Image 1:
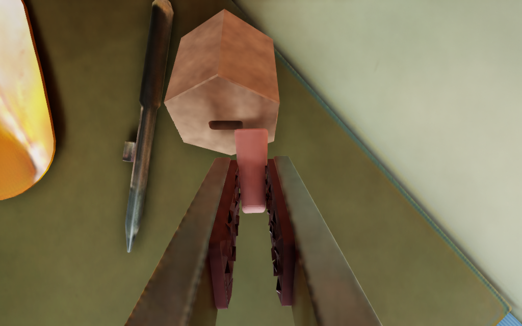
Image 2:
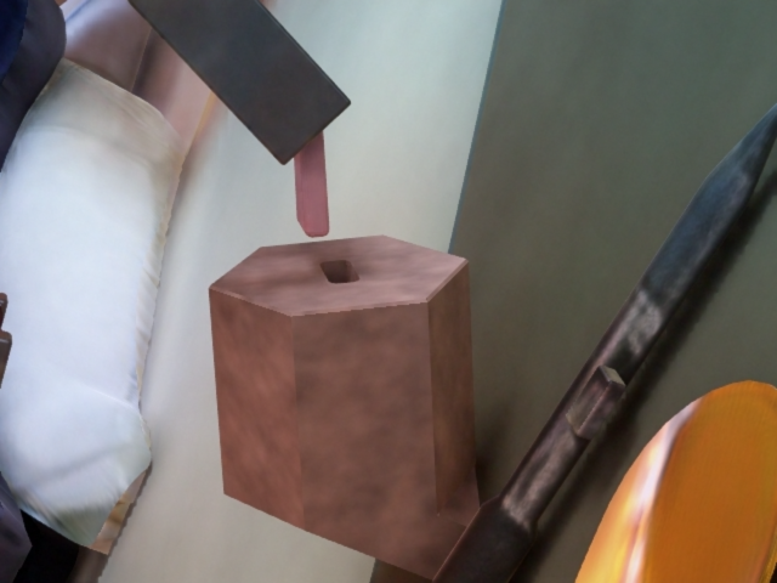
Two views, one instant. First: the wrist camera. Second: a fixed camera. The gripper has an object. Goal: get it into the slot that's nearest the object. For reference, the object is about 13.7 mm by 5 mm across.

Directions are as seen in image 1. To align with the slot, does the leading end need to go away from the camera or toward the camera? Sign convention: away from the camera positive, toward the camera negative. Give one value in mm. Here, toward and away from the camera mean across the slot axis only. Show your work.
Image 1: leading end at (251, 130), slot at (226, 125)
Image 2: leading end at (313, 230), slot at (339, 271)
Let g be the gap along the axis, d the offset away from image 1's camera, and s the offset to the right in image 1
s ≈ 10.6 mm
In image 1 it looks 1.4 mm out along the axis: 0.77 g + 0.64 d - 0.05 s = 1.4
In image 2 it looks -4.7 mm across the axis (right is positive): 1.0 d - 0.08 s = -4.7
Solving: g = 5.7 mm, d = -3.9 mm
Final answer: +3.9
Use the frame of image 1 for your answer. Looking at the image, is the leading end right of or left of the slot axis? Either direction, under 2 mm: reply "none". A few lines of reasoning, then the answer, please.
Leading end at (251, 130), slot at (226, 125)
Gap along the axis ≈ 5.6 mm
Pushed straight in, it lands at (250, 120)
Its miss has a component of 24.7 px right
Scale that way ≈ 2.33 px/mm
Offset = 24.7 / 2.33 = 10.6 mm
Final answer: Right
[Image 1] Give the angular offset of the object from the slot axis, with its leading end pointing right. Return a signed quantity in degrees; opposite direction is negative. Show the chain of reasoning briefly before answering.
Leading end at (251, 130)
30 mm back along its center line: (253, 200)
If it were straight, that would be at (252, 200)
The difference has a component of 1.5 px right
At about 2.91 px/mm, that's 1.5 / 2.91 = 0.5 mm
Its tail end leans asin(0.5 / 30) = 1° that way, so its leading end points left
Final answer: -1
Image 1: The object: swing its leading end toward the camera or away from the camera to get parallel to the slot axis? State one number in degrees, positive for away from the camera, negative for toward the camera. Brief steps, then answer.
If it were straight, the object would be seen about 52° from end-on
It's seen about 52° from end-on
Its tail end leans 52 - 52 = 0°
Final answer: 0
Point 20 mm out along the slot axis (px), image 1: (223, 165)
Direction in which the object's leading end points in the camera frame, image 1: [-0.05, -0.87, 0.49]
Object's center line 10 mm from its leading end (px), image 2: (310, 180)
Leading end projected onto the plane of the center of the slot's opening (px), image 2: (315, 257)
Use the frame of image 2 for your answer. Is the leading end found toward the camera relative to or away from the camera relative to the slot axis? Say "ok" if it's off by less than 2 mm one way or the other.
Away
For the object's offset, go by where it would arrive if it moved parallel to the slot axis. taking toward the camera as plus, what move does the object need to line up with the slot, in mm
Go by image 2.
+10.3 mm
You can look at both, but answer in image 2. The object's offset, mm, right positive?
-4.6 mm
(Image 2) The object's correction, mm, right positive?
4.6 mm
